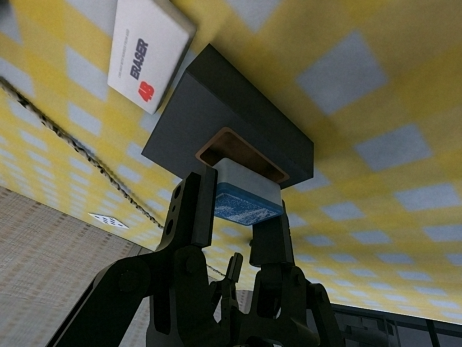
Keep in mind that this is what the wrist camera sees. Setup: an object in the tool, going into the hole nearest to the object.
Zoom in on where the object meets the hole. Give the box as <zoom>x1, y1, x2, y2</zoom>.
<zoom>160, 110, 310, 260</zoom>
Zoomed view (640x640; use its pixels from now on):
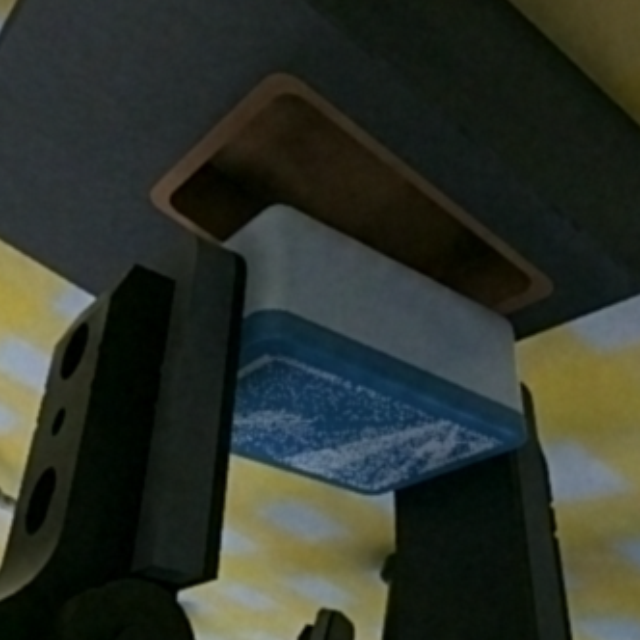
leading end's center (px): (332, 306)
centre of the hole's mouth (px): (344, 242)
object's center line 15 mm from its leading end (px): (330, 404)
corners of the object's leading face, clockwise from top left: (148, 296), (276, 191), (516, 315), (371, 386)
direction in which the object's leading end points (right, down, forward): [0.04, -0.83, 0.56]
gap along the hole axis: 6.1 mm
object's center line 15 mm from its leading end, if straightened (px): (304, 398)
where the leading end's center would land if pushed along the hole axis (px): (342, 272)
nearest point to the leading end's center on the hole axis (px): (333, 276)
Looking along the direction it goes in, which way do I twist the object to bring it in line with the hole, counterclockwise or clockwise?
Twist it 2° counterclockwise.
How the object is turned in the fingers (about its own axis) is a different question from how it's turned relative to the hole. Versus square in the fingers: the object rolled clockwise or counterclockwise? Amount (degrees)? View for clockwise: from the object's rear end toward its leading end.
0°
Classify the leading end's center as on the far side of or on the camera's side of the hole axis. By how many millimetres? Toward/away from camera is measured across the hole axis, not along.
far side, 6.9 mm
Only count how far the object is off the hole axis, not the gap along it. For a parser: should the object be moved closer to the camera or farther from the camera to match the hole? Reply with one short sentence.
It should be moved closer to the camera.
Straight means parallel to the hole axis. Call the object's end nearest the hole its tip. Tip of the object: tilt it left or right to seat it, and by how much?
Right by 14°
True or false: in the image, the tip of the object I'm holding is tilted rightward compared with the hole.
False
